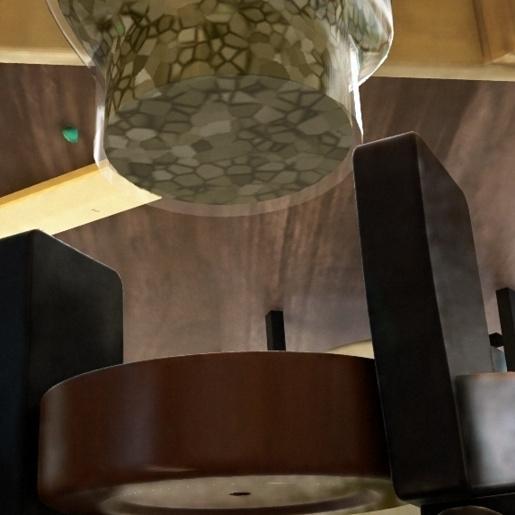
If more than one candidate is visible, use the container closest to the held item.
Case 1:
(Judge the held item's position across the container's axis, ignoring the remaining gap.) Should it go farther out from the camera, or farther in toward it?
Farther out from the camera, 4.0 mm.

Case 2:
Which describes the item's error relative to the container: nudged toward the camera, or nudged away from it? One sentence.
It's nudged toward the camera.

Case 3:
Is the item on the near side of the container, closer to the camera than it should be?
Yes

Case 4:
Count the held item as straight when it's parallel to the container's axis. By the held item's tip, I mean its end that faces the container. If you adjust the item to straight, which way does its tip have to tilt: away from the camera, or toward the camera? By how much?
Away from the camera, 6 degrees
